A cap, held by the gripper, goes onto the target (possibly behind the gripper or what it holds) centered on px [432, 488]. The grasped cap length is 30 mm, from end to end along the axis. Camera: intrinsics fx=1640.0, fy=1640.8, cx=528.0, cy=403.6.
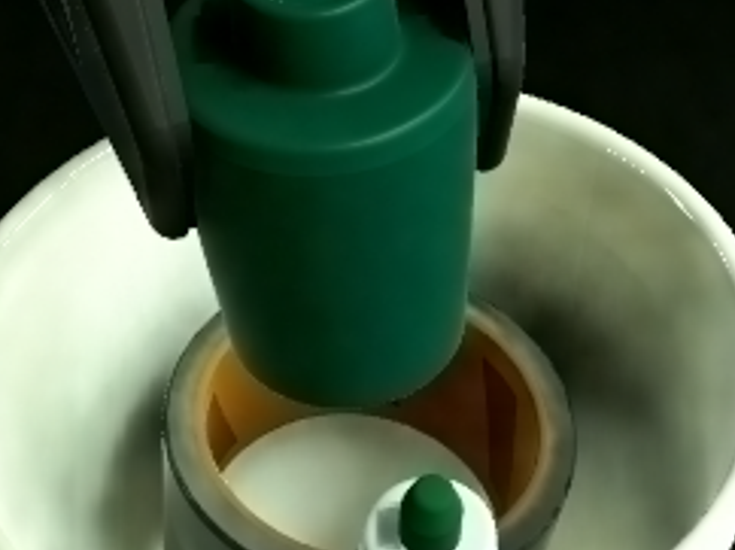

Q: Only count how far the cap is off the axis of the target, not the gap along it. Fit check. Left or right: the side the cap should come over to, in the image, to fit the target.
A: Right
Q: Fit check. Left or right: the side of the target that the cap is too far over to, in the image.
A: Left
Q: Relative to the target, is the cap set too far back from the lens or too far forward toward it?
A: Too far back from the lens, 2.2 mm.
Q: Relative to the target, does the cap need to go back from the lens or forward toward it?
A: Forward toward the lens, 2.2 mm.
